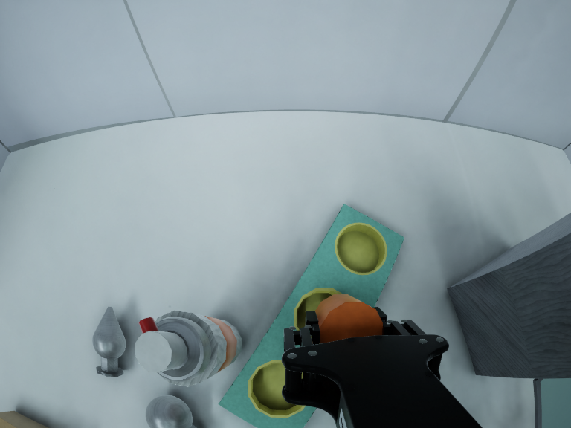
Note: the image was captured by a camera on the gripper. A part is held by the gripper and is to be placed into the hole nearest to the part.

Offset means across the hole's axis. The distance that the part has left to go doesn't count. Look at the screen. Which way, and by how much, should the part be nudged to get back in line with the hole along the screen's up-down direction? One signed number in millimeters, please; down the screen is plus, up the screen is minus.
-3.1 mm
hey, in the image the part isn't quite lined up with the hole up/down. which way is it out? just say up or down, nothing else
down
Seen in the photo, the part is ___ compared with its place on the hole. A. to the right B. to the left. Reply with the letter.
A
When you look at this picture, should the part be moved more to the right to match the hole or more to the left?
left
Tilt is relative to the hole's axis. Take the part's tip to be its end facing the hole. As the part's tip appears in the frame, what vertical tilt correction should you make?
Tip tilted down
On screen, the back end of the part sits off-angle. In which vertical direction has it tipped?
Down
